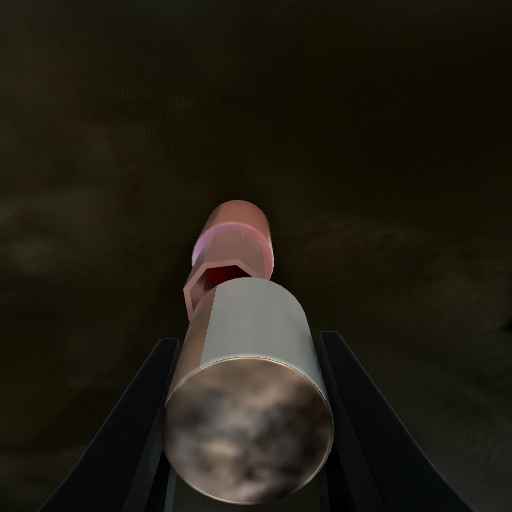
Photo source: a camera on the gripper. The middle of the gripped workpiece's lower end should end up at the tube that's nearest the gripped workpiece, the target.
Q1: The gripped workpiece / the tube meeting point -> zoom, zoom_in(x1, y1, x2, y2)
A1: zoom_in(110, 190, 410, 490)
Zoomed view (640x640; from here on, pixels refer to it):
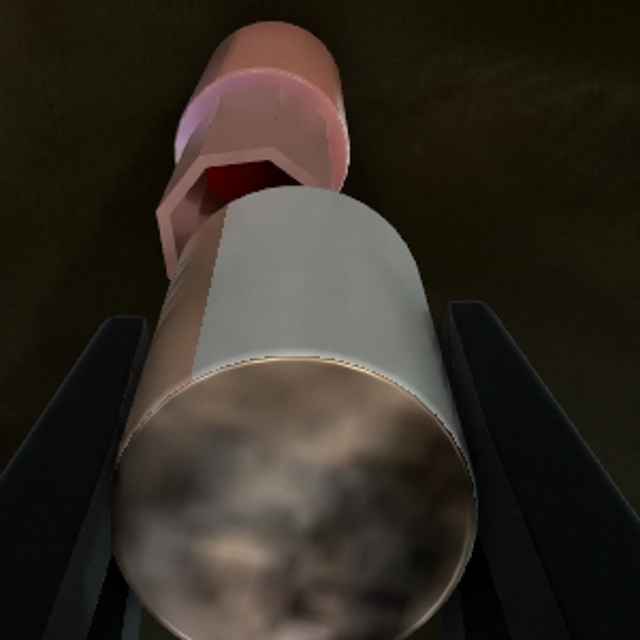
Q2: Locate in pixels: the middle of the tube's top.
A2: x=248, y=234
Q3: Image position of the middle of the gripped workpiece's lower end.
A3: x=296, y=303
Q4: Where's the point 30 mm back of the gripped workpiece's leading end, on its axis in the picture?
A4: x=293, y=474
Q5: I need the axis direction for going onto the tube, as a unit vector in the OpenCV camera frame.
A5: [0.00, -0.26, 0.97]
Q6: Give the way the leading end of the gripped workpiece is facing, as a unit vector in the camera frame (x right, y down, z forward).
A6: [-0.01, -0.27, 0.96]
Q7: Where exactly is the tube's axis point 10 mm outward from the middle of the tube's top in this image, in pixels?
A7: x=243, y=268
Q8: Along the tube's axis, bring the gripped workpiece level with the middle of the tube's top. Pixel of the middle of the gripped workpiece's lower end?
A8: x=297, y=269
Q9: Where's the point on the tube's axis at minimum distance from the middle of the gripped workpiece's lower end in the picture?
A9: x=243, y=265
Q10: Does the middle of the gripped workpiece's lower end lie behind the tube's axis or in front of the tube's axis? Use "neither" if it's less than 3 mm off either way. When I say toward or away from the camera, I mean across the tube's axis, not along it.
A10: behind
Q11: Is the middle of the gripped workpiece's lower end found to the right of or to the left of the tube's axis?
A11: right
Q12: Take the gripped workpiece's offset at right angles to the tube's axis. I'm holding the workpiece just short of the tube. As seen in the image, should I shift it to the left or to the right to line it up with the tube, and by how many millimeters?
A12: To the left, 5.7 mm
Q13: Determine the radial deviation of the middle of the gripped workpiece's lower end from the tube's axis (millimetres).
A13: 6.8 mm
